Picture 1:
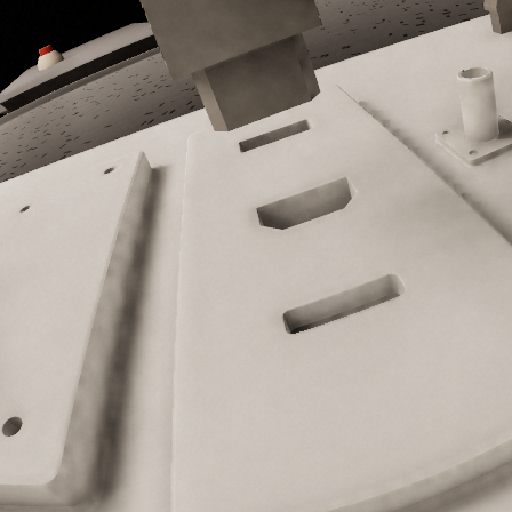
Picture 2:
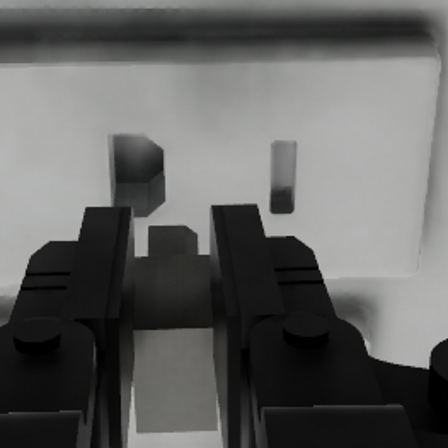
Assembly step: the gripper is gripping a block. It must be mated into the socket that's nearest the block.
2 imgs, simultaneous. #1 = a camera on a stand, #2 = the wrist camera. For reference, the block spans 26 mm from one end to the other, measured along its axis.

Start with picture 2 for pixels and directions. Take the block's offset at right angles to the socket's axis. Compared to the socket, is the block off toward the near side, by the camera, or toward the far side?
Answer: Toward the far side, 2 mm.

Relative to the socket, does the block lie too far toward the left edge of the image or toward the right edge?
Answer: It lies too far toward the right edge.

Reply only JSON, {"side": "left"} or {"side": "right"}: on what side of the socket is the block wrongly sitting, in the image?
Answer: {"side": "right"}
